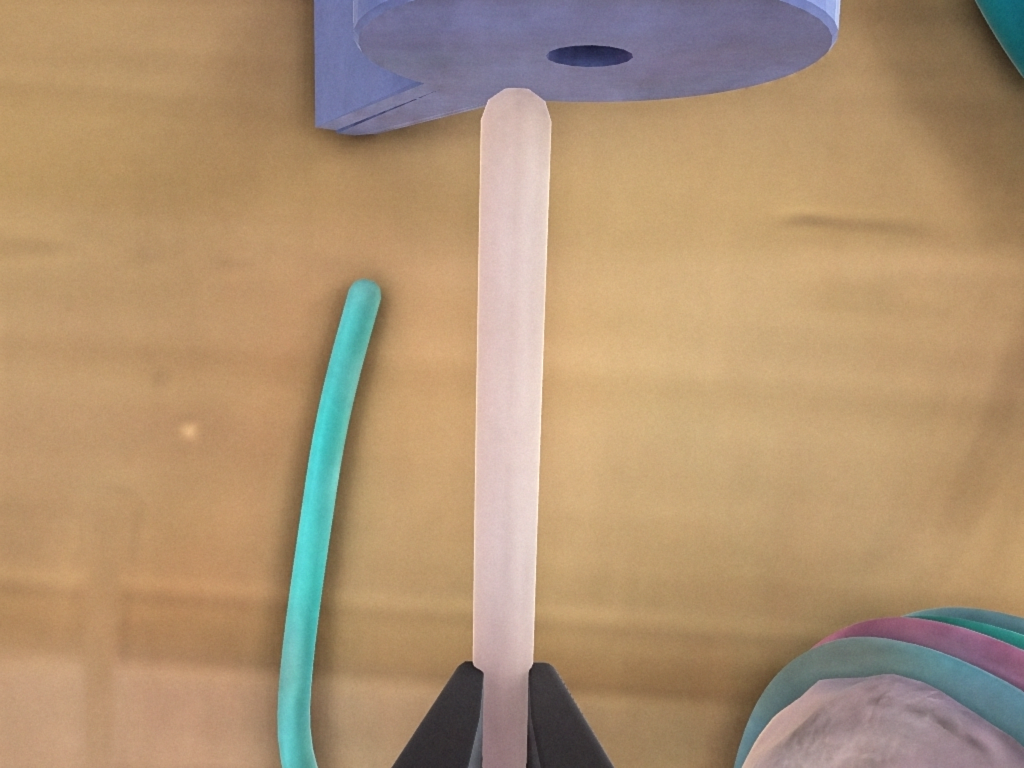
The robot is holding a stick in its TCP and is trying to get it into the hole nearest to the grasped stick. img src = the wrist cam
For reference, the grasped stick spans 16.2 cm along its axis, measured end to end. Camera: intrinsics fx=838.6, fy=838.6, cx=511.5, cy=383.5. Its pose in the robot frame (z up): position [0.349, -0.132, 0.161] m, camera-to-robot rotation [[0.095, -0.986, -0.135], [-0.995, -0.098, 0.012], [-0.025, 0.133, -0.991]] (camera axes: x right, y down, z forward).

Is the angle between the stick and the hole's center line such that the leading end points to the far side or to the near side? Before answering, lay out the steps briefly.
If it were straight, the stick would be seen about 78° from end-on
It's seen about 84° from end-on
Its back end leans 84 - 78 = 6° to the far side, so its leading end points to the near side
So: Near side

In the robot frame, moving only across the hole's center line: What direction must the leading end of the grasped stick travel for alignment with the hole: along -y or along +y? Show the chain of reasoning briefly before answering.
Move right ≈ 7.9 mm, along [0.07, -1.00, 0.02]
Move to the far side ≈ 5.1 mm, along [0.00, -0.02, -1.00]
y: 7.9 × -1.0 + 5.1 × -0.02 = -8.0 mm
So: -y

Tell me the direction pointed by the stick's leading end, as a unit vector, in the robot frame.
[0.99, 0.07, 0.10]

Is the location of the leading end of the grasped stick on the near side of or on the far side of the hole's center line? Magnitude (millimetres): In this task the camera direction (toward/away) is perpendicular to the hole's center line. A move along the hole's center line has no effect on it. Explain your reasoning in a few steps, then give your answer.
Leading end at (516,89), hole at (589,56)
Gap along the axis ≈ 4.7 mm
Pushed straight in, it lands at (517,43)
Its miss has a component of 12.0 px to the near side
Scale that way ≈ 2.37 px/mm
Offset = 12.0 / 2.37 = 5.1 mm
So: Near side, 5.1 mm

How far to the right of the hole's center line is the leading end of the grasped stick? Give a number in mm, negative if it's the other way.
-7.9

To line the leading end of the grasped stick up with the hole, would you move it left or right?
Right

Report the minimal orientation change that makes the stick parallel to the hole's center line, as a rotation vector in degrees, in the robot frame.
[0, 6, 0]

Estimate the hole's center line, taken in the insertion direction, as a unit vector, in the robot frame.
[1.00, 0.07, 0.00]
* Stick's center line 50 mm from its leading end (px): (508,520)
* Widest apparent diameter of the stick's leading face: 59 px
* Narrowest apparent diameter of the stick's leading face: 6 px
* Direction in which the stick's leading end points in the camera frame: [0.02, -0.97, -0.23]
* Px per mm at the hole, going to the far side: 2.3
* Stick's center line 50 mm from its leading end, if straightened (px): (507,535)
